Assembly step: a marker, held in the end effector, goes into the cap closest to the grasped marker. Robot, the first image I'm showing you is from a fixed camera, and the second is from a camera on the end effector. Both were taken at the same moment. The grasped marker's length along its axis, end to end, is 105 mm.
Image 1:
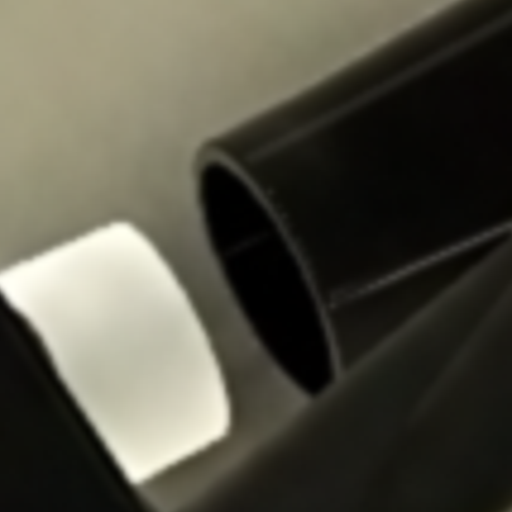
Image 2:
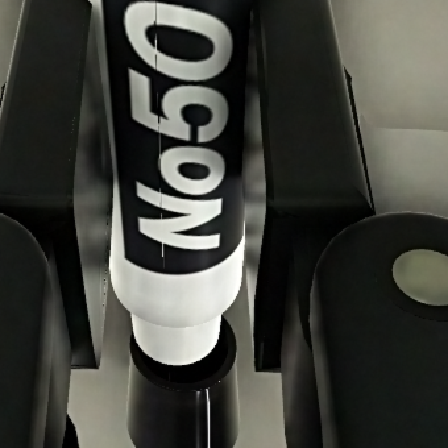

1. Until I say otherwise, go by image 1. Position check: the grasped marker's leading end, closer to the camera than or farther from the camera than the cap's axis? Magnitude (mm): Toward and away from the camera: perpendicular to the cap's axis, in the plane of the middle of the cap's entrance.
1.8 mm closer
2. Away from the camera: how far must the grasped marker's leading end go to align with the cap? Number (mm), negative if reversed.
1.8
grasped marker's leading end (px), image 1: (168,330)
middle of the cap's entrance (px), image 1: (267,280)
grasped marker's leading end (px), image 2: (176,327)
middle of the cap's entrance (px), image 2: (182,342)
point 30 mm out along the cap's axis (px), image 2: (183,206)
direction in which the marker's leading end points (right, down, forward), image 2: [0.08, 0.73, 0.68]
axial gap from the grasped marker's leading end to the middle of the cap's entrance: 6.3 mm
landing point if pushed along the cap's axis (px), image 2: (176,351)
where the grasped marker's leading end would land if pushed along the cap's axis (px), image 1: (276,277)
